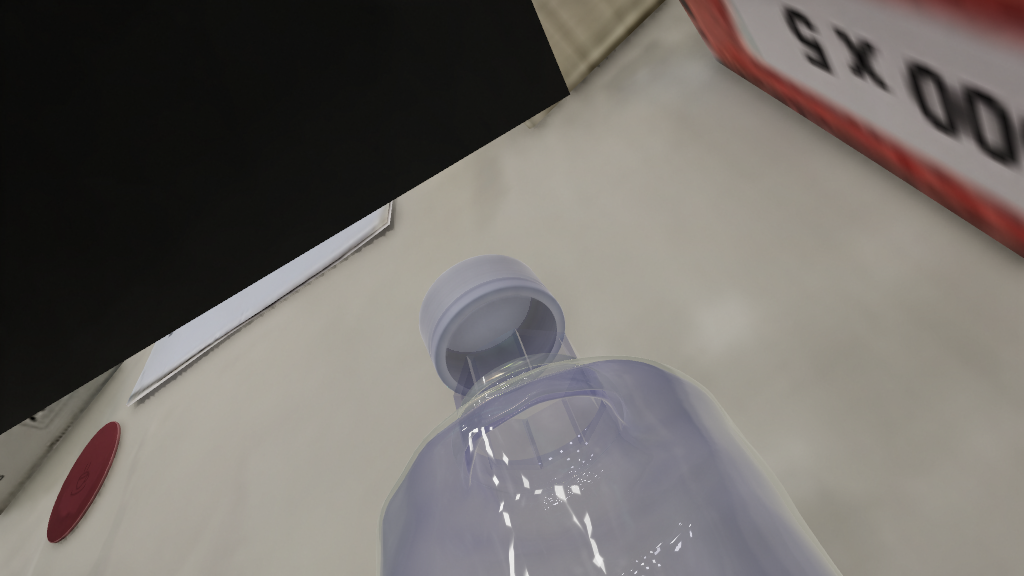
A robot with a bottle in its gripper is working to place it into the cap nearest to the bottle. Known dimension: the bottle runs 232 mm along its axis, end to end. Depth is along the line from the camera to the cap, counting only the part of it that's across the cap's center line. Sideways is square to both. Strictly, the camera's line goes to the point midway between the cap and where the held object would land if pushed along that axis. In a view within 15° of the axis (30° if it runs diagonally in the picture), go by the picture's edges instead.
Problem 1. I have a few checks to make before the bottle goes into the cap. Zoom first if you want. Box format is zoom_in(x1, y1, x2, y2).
zoom_in(280, 186, 670, 576)
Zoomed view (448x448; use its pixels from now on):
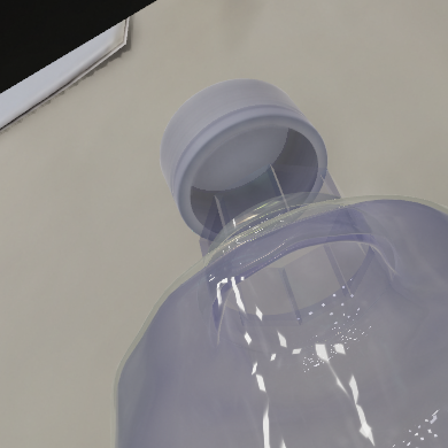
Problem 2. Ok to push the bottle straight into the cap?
No. Tilt the bottle's tail end 9° right, pivoting on its leading end. Shift the bottle 0.05 cm right and 0.72 cm to the far side. Then slide it straight in.
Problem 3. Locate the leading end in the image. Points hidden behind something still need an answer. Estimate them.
x=275, y=221
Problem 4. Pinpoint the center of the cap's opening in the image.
x=255, y=183
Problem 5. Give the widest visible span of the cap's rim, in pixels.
137
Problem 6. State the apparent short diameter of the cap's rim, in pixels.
99
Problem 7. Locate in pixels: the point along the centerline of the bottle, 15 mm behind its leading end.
x=301, y=293
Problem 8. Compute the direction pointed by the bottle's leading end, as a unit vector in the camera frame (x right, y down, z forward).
[-0.24, -0.58, 0.78]
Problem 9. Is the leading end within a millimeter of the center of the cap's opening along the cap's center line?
no
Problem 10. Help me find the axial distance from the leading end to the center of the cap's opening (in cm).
1.75
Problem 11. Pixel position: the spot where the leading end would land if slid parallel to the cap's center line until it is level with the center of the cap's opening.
x=238, y=160
